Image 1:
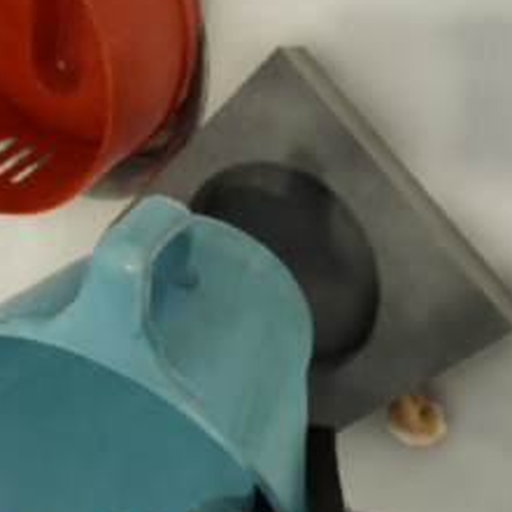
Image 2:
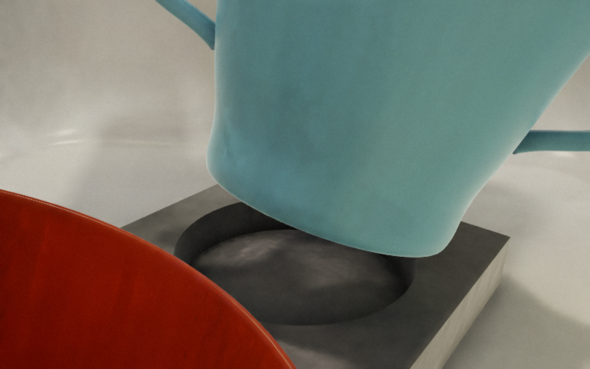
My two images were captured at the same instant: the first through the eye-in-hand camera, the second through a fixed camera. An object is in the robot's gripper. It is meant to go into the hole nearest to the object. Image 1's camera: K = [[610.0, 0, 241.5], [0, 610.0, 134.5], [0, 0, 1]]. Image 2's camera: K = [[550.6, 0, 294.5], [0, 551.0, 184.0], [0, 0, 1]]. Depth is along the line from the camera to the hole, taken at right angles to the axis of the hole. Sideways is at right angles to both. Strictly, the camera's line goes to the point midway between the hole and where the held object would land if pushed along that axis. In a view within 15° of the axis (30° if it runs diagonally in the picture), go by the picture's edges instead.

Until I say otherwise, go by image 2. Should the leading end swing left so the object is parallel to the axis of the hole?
No
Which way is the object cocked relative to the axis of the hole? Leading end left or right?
Left
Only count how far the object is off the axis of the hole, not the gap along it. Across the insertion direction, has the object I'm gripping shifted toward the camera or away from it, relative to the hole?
It has shifted toward the camera.
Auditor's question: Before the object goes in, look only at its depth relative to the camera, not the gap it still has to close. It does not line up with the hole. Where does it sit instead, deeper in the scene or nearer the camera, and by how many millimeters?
Nearer the camera, 9.8 mm
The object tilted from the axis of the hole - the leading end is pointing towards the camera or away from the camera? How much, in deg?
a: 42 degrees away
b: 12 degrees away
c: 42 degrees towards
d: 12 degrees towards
d
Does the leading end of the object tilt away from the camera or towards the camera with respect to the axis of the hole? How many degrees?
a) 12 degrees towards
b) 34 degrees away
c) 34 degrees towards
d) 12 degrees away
a
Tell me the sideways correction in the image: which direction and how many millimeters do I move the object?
Left, 7.2 mm
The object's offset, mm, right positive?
7.2 mm
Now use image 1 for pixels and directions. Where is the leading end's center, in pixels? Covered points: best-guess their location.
[206, 301]
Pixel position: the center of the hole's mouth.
[269, 272]
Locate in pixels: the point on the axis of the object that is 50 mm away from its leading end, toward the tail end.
[124, 441]
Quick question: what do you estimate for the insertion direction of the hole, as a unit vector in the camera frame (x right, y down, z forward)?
[0.49, -0.13, 0.86]
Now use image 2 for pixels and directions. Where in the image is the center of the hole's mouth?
[295, 248]
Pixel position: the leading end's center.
[322, 205]
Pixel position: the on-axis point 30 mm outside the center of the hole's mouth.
[299, 157]
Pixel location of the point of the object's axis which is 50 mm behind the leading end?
[387, 27]
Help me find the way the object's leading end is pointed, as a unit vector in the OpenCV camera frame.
[-0.32, 0.92, 0.21]
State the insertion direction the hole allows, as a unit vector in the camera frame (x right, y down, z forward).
[-0.04, 0.91, 0.41]
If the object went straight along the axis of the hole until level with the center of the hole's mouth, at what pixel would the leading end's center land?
[318, 267]
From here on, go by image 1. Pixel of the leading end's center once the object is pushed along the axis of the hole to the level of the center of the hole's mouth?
[239, 280]
